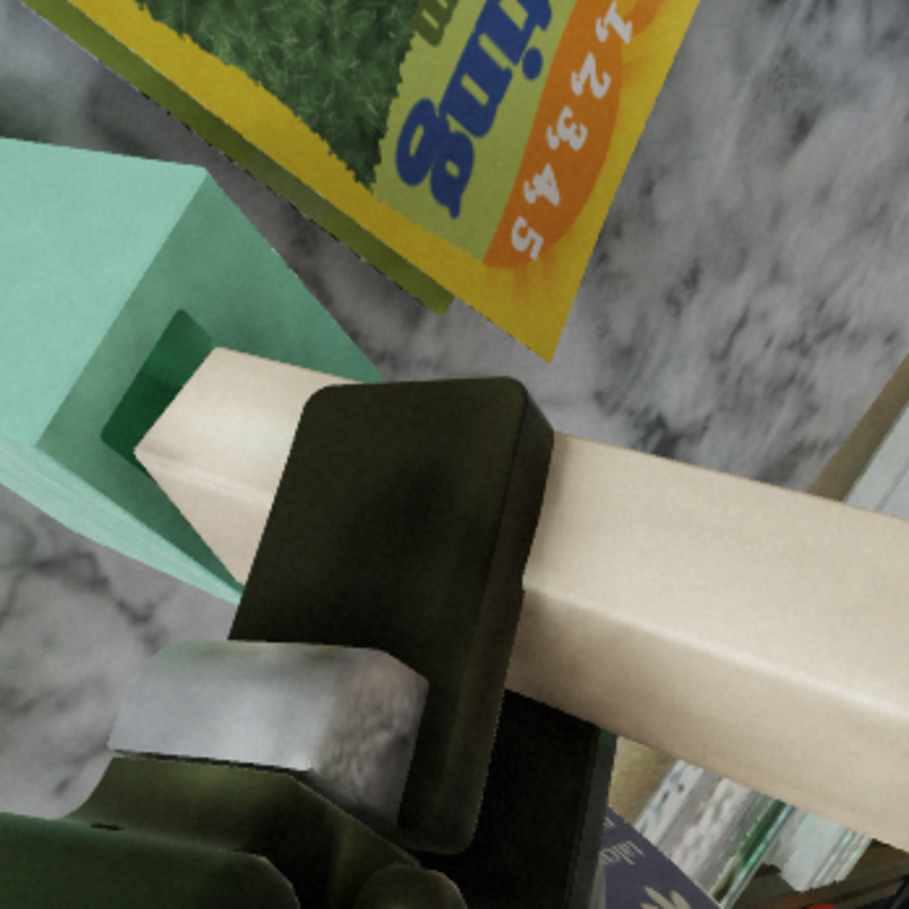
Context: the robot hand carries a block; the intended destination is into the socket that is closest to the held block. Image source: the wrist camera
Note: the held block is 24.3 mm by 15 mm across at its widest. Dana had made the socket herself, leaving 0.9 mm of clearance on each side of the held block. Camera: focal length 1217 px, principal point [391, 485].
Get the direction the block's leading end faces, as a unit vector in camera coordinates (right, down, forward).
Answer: [-0.78, -0.24, 0.58]

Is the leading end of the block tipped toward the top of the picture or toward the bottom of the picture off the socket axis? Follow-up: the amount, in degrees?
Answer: Down, 1°

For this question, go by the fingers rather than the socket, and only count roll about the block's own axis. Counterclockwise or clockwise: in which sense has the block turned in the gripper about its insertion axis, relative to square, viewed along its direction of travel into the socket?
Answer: Clockwise

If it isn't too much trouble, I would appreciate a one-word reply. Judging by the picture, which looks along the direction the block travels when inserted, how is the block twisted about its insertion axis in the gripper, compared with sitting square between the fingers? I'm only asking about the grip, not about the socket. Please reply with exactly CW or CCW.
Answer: CW

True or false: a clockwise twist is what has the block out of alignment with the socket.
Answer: True

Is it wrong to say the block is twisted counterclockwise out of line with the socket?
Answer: Yes

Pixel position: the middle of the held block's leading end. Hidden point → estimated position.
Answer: [226, 468]

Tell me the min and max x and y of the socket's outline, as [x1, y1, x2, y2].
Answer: [97, 305, 301, 543]

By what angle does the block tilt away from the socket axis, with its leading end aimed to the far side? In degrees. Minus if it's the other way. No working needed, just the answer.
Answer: -1

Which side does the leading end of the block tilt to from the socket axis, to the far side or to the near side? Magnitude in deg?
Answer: Near side, 1°

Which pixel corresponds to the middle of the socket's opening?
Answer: [208, 431]

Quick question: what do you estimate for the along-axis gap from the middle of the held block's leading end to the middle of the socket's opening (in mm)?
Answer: 6.4 mm

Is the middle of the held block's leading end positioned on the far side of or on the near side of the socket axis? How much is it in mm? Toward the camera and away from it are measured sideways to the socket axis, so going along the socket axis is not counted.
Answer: Near side, 2.0 mm

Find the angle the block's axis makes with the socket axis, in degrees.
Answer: 2°
